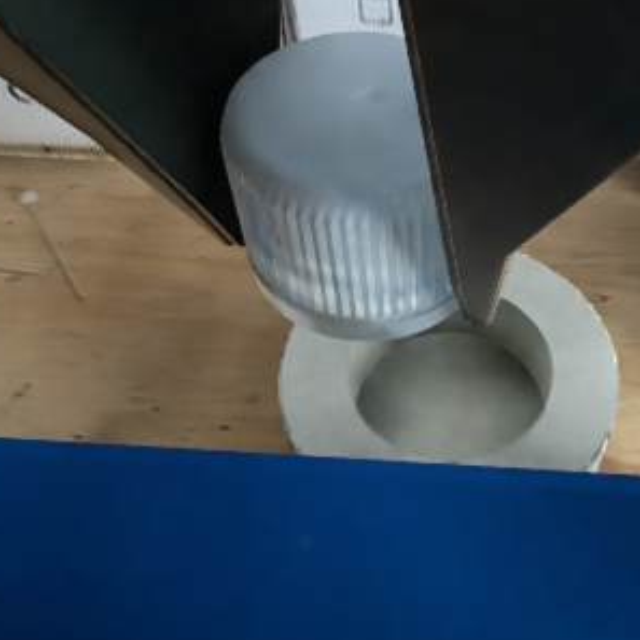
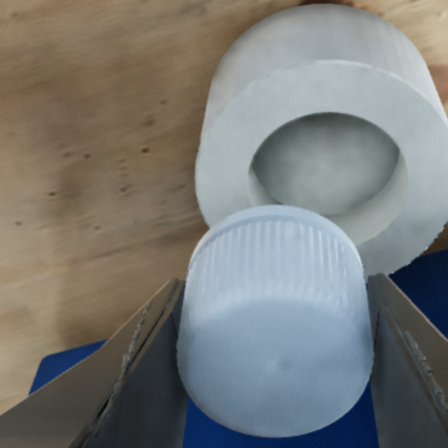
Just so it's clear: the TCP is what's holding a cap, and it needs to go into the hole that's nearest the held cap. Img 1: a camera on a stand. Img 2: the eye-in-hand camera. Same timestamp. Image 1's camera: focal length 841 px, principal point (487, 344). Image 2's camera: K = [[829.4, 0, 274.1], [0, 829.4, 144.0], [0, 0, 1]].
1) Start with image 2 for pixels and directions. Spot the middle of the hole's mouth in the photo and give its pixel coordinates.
(327, 184)
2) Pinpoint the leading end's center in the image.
(275, 279)
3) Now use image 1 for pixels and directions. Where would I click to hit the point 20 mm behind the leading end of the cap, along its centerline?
(360, 132)
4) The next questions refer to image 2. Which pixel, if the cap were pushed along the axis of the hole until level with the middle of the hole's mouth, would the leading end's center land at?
(276, 196)
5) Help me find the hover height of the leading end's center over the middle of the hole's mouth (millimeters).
28.7 mm
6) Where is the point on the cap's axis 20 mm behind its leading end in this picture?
(274, 354)
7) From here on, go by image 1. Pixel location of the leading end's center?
(370, 246)
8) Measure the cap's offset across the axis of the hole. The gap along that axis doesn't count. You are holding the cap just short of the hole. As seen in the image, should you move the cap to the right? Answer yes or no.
Yes
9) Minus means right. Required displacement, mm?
-10.9 mm
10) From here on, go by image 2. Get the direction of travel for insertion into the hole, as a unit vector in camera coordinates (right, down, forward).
[0.01, -0.47, 0.88]
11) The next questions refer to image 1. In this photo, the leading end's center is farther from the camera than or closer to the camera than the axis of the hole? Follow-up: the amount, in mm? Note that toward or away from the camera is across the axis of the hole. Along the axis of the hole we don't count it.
Farther, 2.1 mm
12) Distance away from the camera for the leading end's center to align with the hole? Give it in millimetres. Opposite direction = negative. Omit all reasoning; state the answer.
-2.1
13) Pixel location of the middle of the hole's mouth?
(450, 367)
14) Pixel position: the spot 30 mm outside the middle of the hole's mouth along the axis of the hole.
(451, 248)
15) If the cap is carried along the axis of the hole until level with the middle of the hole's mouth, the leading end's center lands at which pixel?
(383, 359)
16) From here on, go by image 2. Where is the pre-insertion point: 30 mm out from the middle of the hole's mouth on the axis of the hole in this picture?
(335, 271)
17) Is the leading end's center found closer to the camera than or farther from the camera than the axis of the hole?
Farther
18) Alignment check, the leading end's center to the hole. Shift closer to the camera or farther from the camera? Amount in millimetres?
Closer, 2.5 mm
